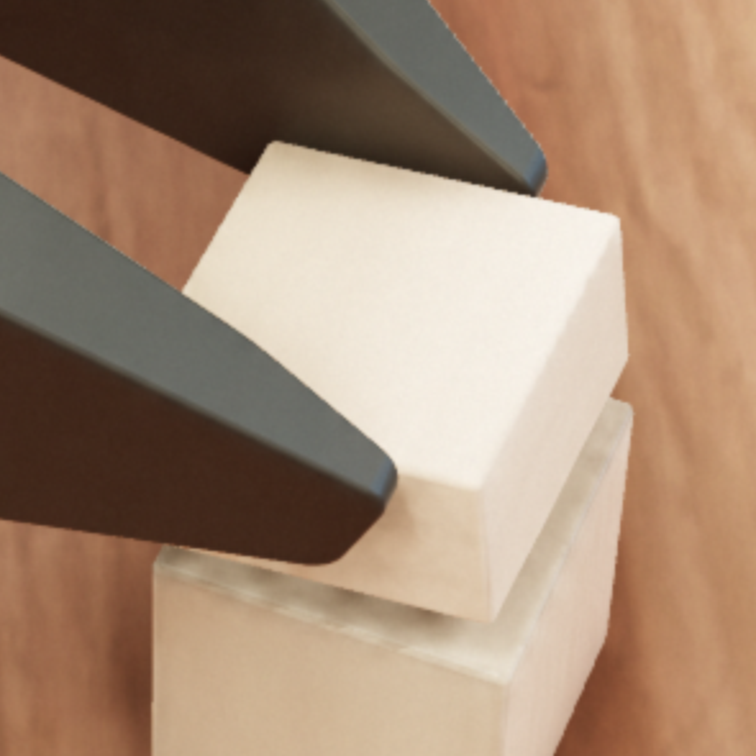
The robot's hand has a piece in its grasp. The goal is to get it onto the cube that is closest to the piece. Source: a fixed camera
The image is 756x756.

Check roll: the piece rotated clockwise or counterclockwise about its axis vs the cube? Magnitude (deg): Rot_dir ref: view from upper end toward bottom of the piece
1° clockwise

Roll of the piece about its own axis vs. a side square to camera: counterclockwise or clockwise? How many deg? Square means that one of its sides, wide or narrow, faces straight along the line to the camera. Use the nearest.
27° clockwise

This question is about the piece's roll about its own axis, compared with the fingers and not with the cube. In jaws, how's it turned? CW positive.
+2°

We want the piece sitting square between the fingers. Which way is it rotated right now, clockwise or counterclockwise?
Right now it's rotated clockwise, by 2°.

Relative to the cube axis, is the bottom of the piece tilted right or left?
Right

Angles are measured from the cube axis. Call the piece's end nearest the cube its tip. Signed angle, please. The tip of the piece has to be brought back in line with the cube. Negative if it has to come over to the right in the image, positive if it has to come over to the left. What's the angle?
6°

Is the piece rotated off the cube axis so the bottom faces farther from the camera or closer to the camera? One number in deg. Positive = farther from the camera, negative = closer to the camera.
-4
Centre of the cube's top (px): (393, 480)
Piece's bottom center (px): (387, 448)
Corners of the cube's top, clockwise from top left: (284, 292), (638, 401), (510, 681), (142, 562)
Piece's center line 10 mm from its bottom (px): (376, 355)
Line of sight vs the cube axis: 38°
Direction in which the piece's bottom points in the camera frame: [0.11, 0.69, 0.72]
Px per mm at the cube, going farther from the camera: 10.3
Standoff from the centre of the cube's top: 4 mm
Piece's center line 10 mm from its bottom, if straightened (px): (390, 363)
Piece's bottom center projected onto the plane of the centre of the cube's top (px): (385, 482)
